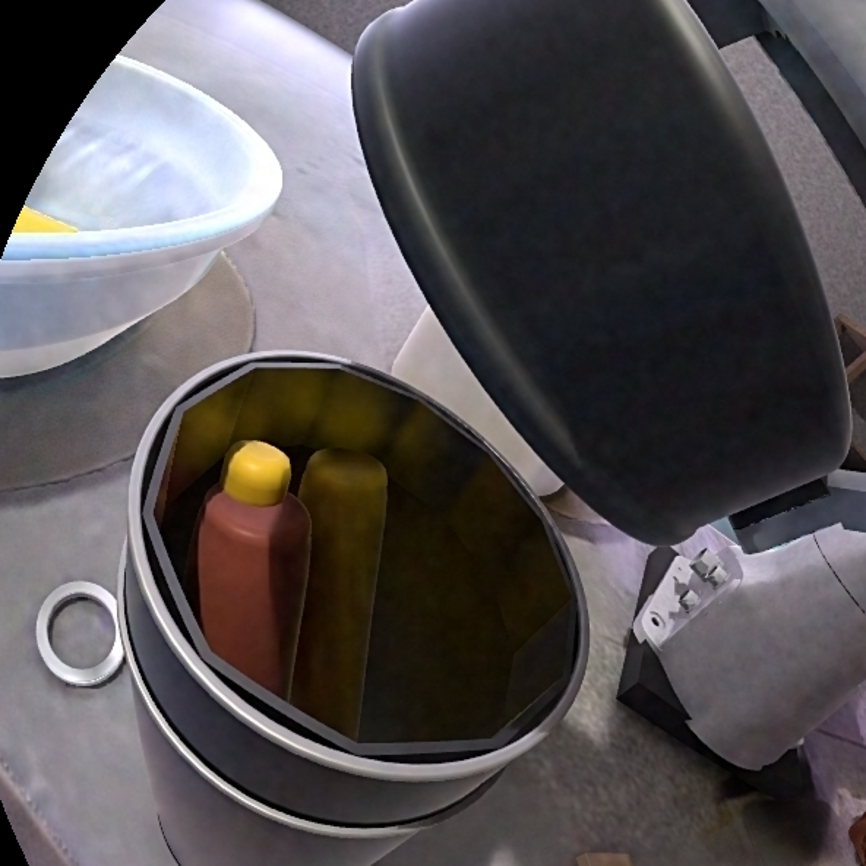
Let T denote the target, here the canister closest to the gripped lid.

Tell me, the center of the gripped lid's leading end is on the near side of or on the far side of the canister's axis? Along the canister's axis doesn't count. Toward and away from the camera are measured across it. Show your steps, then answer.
Leading end at (558, 263), canister at (388, 514)
Gap along the axis ≈ 42.3 mm
Pushed straight on, it lands at (403, 473)
Its miss has a component of 42.3 px to the far side
Scale that way ≈ 3.86 px/mm
Offset = 42.3 / 3.86 = 11.0 mm
Final answer: Far side
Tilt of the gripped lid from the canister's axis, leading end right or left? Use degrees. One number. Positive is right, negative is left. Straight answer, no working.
-20
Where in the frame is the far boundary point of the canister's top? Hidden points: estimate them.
(453, 410)
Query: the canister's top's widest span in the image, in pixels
514 px
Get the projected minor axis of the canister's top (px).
367 px
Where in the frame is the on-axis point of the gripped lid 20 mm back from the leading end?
(691, 197)
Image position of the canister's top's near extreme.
(283, 745)
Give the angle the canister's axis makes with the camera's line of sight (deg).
50°
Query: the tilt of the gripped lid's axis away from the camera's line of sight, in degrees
78°
